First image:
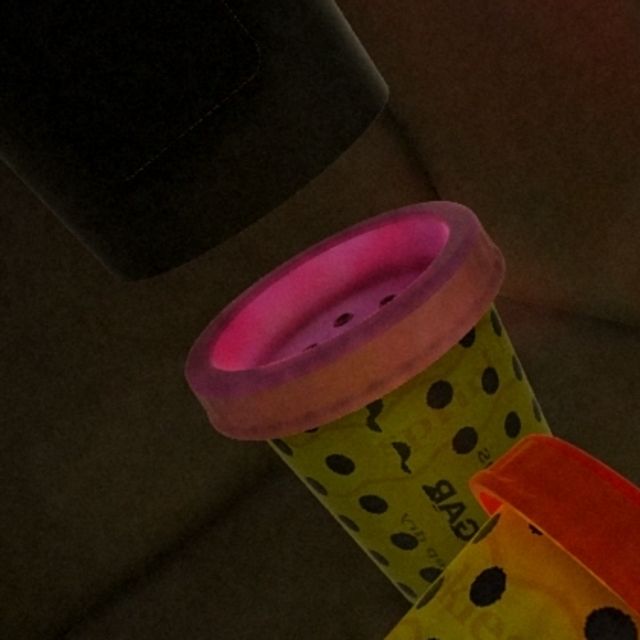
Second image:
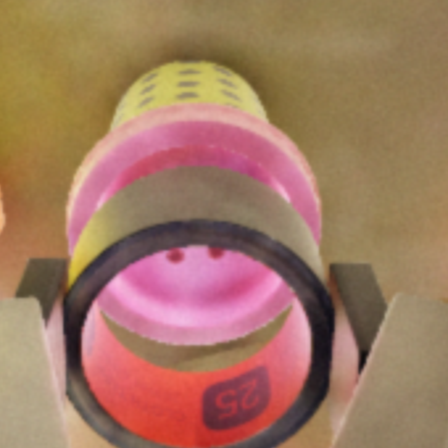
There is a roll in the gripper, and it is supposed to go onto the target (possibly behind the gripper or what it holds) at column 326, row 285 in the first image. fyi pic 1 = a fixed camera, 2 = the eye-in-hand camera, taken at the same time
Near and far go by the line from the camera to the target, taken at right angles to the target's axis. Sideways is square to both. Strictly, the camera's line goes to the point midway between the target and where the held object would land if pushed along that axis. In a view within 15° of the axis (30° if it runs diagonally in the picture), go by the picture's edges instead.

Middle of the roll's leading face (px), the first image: [252, 180]
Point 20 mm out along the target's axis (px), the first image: [248, 162]
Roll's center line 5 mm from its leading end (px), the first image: [228, 148]
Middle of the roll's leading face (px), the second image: [194, 284]
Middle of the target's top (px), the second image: [193, 242]
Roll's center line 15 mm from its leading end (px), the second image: [194, 321]
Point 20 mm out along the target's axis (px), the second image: [195, 294]
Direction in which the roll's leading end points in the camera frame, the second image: [0.08, -0.46, 0.88]
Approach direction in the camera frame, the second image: [0.06, -0.54, 0.84]
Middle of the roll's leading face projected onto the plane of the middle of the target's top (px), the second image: [192, 239]
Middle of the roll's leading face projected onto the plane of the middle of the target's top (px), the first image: [322, 288]
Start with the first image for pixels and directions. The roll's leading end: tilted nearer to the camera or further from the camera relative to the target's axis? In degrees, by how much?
Further, 1 deg
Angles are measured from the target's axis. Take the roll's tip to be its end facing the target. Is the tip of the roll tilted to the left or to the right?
The tip is tilted to the right.
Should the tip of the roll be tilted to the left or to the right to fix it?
The tip should be tilted to the left.
